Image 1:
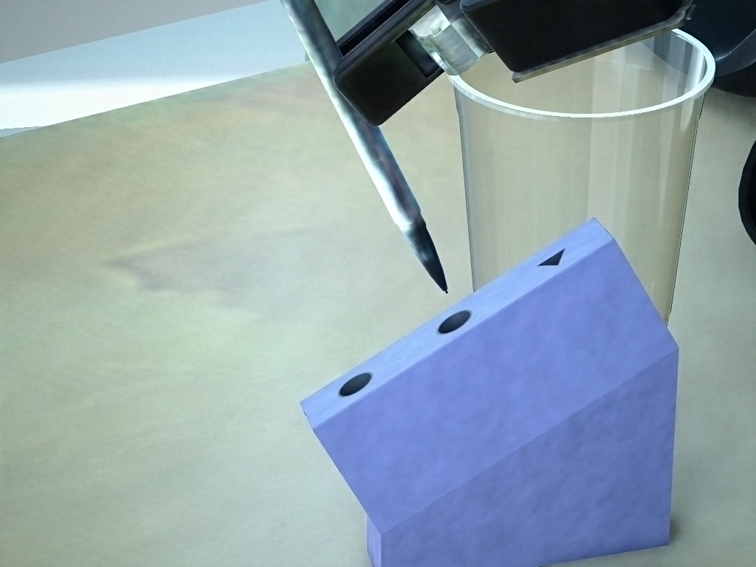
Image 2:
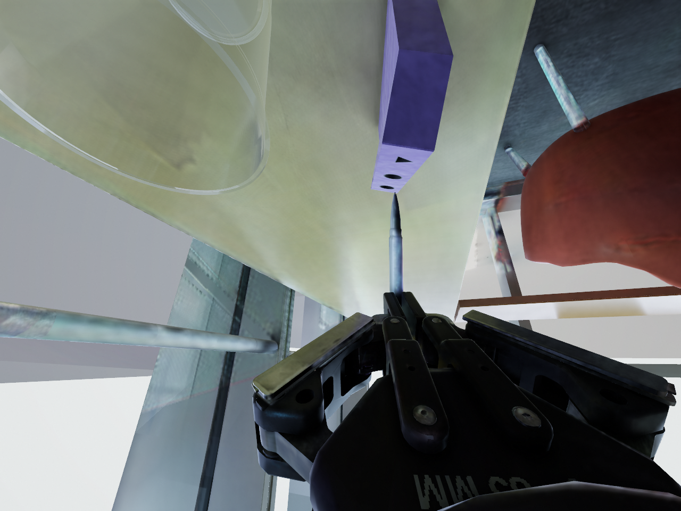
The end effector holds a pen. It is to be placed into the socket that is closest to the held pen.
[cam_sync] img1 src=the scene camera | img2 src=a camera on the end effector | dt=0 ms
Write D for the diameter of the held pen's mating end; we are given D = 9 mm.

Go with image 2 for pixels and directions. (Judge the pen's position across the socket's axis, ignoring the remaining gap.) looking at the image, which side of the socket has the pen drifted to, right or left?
right

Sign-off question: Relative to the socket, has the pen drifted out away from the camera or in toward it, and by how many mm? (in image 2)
In toward the camera, 2.4 mm

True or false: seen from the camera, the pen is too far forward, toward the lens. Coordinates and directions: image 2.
True

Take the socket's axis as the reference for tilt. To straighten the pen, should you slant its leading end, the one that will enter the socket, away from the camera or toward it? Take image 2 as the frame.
toward

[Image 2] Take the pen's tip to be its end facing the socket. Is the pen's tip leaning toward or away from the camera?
It's leaning away from the camera.

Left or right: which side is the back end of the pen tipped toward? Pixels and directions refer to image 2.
Right

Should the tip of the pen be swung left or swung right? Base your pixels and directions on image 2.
It should be swung right.
